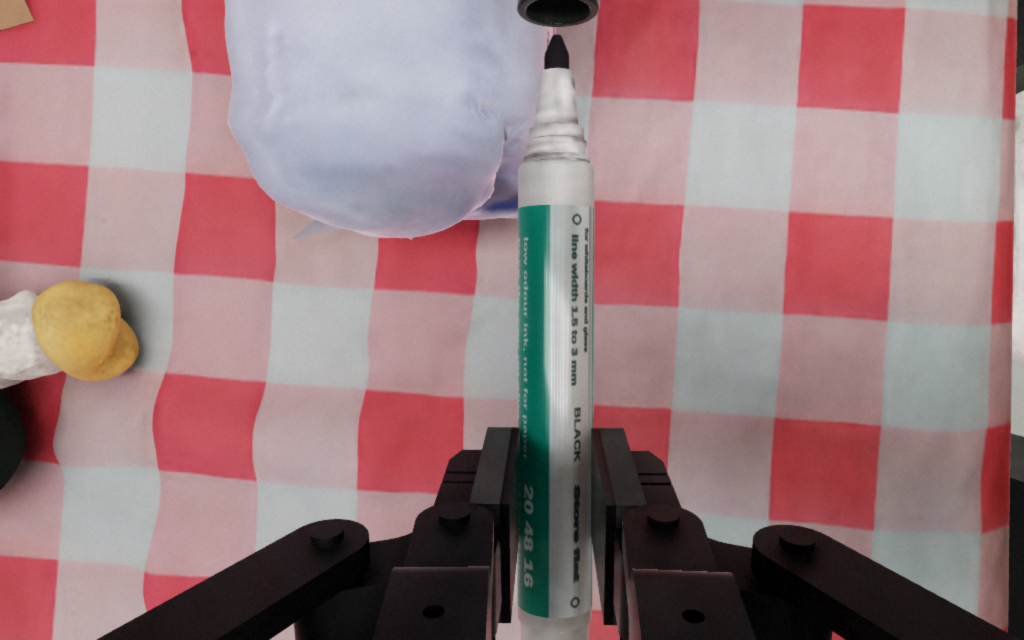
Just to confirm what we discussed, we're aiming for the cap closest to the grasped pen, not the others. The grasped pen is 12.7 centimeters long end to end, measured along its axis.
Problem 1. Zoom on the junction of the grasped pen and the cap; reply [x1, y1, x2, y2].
[390, 0, 640, 250]
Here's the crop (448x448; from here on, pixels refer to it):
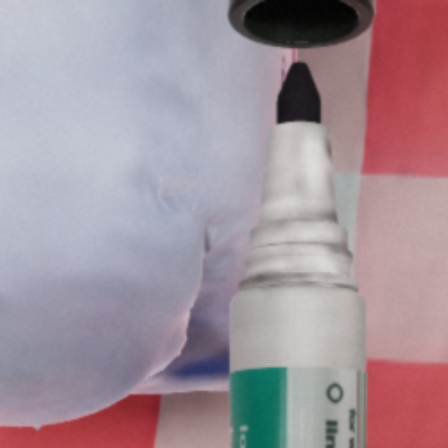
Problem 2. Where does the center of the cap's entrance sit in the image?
[301, 20]
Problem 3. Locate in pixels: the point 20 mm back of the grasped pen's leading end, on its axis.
[298, 239]
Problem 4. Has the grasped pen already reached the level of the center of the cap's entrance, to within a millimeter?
no
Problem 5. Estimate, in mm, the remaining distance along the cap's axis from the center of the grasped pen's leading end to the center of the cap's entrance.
3.0 mm
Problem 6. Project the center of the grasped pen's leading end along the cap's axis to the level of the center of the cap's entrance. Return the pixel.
[299, 37]
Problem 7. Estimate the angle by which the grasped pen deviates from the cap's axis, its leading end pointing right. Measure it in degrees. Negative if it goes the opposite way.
-0.9
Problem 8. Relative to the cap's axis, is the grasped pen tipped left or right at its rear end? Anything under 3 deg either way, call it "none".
none
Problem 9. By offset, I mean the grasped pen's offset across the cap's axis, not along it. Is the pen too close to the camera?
No.
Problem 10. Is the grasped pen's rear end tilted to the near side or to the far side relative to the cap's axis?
far side
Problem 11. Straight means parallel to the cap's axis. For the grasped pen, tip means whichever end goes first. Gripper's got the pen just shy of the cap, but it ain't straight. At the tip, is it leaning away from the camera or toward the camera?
Toward
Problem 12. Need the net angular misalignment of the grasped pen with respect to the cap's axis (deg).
2.4 deg
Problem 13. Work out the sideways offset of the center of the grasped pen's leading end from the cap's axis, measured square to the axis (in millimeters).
4.6 mm
